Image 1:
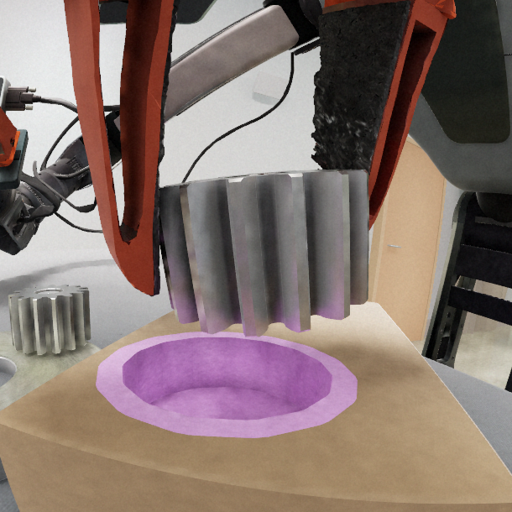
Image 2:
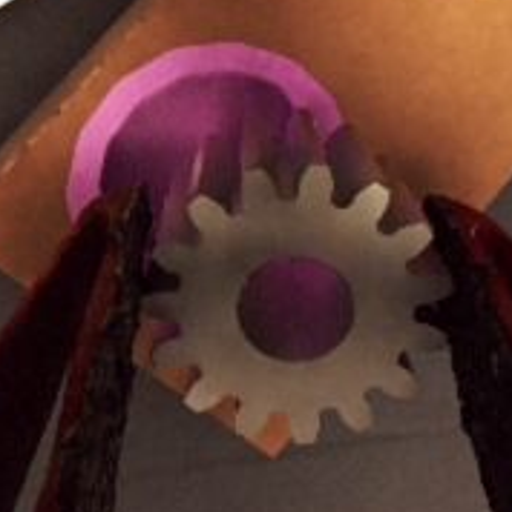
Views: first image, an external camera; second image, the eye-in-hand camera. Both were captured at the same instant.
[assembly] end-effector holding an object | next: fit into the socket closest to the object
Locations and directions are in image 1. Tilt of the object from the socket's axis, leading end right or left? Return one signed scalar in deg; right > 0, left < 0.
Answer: 10
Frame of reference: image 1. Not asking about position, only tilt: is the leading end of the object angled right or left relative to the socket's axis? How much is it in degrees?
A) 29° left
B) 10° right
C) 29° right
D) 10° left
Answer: B
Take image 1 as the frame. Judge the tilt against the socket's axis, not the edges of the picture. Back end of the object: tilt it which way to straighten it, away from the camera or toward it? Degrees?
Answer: Away from the camera, 10°
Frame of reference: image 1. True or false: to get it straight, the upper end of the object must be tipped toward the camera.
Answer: False
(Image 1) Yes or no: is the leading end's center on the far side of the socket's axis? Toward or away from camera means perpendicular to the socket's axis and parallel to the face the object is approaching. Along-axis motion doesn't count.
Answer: Yes
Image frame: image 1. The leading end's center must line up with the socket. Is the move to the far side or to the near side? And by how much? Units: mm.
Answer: Near side, 3 mm
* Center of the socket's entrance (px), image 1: (227, 367)
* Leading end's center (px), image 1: (269, 293)
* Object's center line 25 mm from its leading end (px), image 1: (259, 175)
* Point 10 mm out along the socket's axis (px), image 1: (229, 323)
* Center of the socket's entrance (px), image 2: (218, 185)
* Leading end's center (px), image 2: (285, 222)
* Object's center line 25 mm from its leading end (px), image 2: (295, 308)
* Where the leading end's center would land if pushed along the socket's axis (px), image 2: (260, 190)
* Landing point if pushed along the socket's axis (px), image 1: (263, 364)
